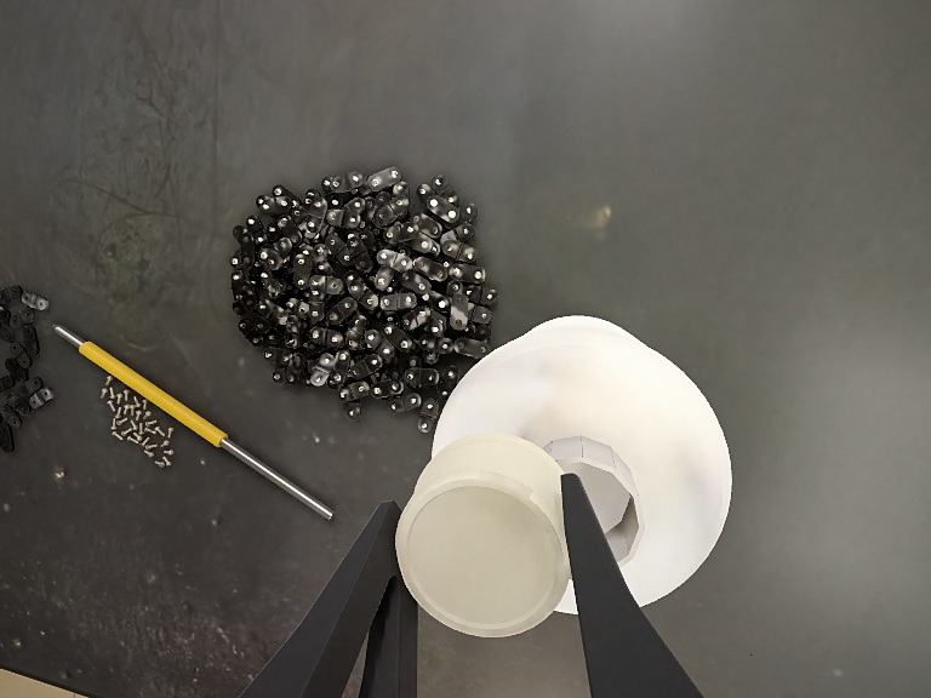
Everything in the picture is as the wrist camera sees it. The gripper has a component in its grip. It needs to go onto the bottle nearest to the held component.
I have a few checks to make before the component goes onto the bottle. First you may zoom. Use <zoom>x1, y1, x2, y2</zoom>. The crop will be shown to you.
<zoom>240, 208, 730, 698</zoom>
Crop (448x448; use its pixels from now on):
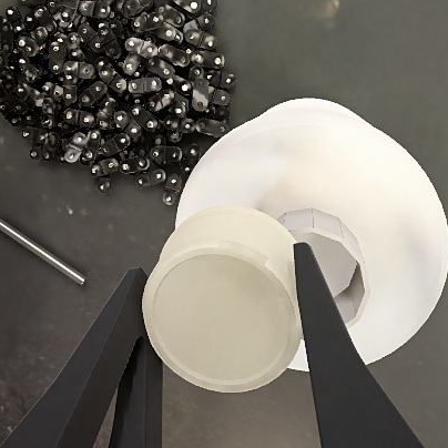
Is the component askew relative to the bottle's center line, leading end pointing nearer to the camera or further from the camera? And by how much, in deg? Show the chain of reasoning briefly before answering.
Leading end at (233, 274)
20 mm back along its center line: (222, 309)
If it were straight, that would be at (221, 306)
The difference has a component of 2.4 px further from the camera
At about 4.06 px/mm, that's 2.4 / 4.06 = 0.6 mm
Its rear end leans asin(0.6 / 20) = 2° that way, so its leading end points nearer to the camera
Answer: 2° nearer
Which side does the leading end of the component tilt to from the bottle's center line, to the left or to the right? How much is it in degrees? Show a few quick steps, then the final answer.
Leading end at (233, 274)
20 mm back along its center line: (222, 309)
If it were straight, that would be at (221, 306)
The difference has a component of 1.5 px to the right
At about 4.28 px/mm, that's 1.5 / 4.28 = 0.4 mm
Its rear end leans asin(0.4 / 20) = 1° that way, so its leading end points to the left
Answer: 1° left
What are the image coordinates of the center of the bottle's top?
(309, 284)
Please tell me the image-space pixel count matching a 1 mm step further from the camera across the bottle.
3.5
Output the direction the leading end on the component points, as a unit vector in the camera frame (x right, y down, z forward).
[0.19, -0.12, 0.98]
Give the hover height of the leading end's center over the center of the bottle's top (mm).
4.0
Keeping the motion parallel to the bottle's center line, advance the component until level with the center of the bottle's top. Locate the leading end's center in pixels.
(235, 268)
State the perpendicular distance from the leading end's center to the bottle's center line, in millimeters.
20.5
